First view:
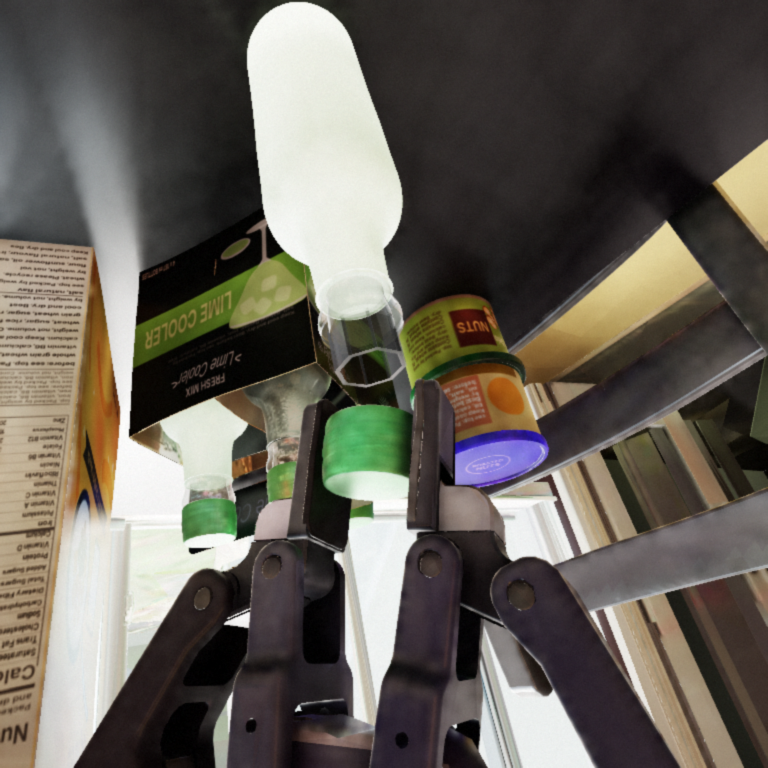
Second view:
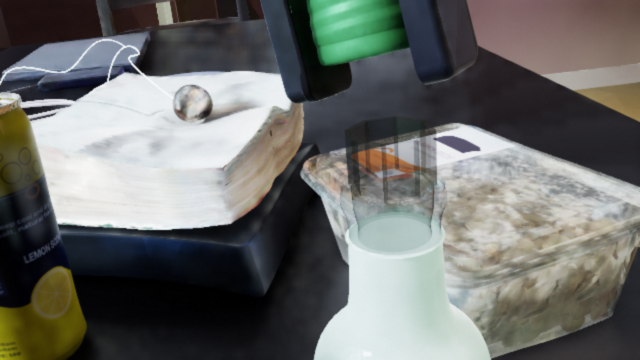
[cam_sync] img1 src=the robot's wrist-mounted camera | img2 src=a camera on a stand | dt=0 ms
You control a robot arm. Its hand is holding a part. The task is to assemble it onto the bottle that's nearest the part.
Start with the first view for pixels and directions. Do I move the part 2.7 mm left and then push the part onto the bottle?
No. That move goes the wrong way. Tilt the part's back end 13° right, pivoting on its leading end. Move the part 2.7 mm right. Then slide it straight on.
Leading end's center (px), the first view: x=373, y=424
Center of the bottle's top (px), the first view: x=371, y=368
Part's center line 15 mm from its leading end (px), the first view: x=372, y=477
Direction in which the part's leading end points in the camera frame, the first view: [0.02, -0.87, 0.50]
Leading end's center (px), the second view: x=376, y=54
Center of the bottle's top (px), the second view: x=389, y=129
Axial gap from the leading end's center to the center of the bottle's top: 17.3 mm
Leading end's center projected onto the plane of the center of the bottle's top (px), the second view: x=380, y=128
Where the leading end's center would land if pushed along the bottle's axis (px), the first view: x=362, y=370
